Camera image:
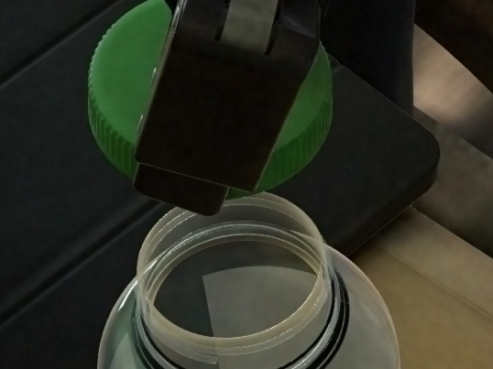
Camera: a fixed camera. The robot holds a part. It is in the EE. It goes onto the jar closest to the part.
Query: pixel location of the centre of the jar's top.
[231, 263]
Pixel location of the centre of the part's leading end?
[210, 105]
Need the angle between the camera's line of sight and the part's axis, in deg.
40
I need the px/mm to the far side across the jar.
3.2
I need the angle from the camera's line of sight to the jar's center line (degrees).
37
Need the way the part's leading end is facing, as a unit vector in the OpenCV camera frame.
[-0.03, 0.62, 0.78]
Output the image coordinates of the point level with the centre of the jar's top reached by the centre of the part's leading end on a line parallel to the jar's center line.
[225, 195]
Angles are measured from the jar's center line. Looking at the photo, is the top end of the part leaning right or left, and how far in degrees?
Right, 6°
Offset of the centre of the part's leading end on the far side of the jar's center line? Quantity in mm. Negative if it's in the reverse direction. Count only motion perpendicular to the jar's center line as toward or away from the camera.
22
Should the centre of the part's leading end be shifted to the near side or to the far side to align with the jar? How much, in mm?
22 mm to the near side
